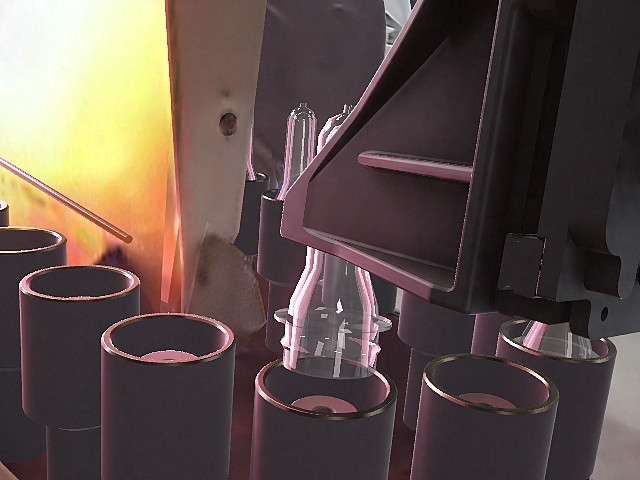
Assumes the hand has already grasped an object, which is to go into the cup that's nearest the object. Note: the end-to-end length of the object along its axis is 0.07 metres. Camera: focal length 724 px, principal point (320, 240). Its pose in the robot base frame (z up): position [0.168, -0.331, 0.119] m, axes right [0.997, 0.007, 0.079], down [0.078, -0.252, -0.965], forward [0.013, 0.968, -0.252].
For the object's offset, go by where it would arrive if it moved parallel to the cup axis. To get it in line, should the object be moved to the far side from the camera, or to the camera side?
To the far side from the camera, 2 mm.
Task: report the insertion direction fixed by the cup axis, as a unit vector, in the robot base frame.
[0.00, 0.00, -1.00]
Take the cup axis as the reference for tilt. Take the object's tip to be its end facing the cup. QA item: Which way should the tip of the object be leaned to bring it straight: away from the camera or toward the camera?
The tip should be leaned 10° away from the camera.
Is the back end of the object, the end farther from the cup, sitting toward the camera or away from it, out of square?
Away from it
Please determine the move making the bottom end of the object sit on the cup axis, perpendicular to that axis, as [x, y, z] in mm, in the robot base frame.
[-0.2, 2.0, 0.0]
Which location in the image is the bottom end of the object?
(328, 366)
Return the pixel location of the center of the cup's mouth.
(326, 382)
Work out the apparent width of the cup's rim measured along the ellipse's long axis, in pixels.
124
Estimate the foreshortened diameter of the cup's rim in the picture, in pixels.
54
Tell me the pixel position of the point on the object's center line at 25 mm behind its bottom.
(336, 275)
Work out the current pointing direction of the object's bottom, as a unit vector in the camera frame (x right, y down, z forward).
[-0.08, 0.99, 0.07]
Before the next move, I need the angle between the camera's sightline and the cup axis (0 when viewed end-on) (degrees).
64
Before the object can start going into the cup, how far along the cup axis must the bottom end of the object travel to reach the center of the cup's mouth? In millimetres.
6 mm
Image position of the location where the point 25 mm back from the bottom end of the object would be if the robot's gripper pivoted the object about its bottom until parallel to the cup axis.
(336, 278)
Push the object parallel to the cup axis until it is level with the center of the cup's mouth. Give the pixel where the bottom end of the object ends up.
(327, 385)
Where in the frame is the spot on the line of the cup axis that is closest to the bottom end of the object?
(328, 363)
